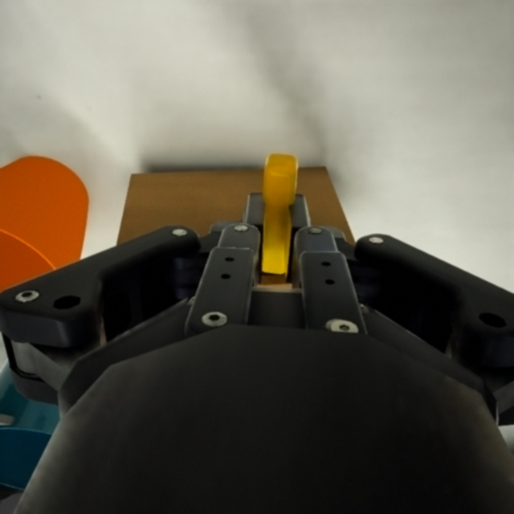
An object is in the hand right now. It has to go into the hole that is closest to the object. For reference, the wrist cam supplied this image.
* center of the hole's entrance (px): (273, 264)
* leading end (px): (274, 266)
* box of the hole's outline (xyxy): [256, 253, 290, 275]
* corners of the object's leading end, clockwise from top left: (263, 256), (287, 259), (285, 276), (260, 274)
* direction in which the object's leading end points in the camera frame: [-0.02, 0.73, 0.68]
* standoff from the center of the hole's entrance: 1.5 mm
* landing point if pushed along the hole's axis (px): (274, 269)
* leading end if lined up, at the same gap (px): (273, 262)
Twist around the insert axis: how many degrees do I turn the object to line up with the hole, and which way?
13°, counterclockwise
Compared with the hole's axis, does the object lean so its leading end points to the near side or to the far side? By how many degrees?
1° to the far side
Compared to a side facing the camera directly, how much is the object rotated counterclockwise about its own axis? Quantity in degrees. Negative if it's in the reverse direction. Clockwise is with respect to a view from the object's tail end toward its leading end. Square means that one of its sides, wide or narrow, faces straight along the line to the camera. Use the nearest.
-3
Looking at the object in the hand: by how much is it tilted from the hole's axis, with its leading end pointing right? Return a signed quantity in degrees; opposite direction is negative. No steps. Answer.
-1
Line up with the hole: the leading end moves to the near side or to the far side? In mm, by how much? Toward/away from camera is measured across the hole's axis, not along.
2.9 mm to the far side
